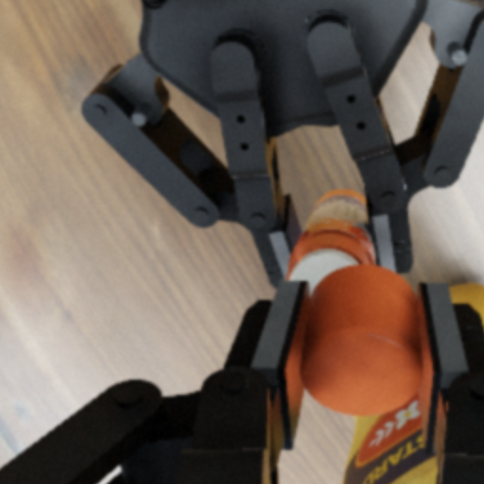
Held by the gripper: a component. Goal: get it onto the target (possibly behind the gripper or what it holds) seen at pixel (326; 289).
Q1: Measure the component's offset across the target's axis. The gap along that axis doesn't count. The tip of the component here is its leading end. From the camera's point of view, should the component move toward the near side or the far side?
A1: Toward the far side.
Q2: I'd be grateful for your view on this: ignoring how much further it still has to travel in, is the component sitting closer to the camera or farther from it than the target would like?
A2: closer
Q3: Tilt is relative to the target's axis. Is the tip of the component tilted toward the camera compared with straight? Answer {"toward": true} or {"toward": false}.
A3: {"toward": true}
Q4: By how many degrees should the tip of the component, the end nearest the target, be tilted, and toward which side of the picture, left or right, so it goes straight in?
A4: 3° to the right
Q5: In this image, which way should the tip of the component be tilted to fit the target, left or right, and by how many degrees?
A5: Right, 3 degrees
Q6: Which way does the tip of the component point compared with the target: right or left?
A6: Left
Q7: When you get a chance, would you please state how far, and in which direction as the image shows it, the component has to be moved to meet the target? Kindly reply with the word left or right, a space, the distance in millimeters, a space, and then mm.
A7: left 11 mm
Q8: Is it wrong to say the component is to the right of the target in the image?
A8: No
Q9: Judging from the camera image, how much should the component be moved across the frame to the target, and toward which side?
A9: 11 mm toward the left
